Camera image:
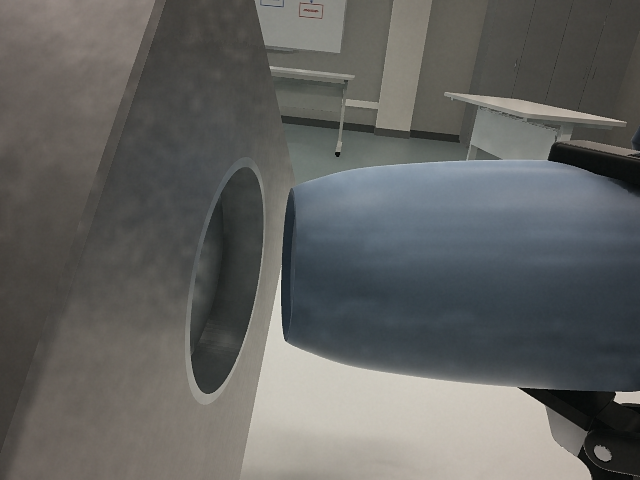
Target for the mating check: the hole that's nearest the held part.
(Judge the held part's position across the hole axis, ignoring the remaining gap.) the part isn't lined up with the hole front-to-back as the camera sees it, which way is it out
back, away from the camera
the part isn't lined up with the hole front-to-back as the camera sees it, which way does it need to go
forward, toward the camera
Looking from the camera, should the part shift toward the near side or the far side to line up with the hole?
Near side
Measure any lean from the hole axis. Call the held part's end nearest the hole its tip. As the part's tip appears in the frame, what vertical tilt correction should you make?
Tip tilted up
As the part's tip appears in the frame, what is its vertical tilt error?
Tip tilted down
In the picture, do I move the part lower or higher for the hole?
Move it lower in the picture.
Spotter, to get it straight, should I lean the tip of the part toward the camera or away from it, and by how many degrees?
Away from the camera, 14°
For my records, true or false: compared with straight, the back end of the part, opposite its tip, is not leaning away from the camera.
False
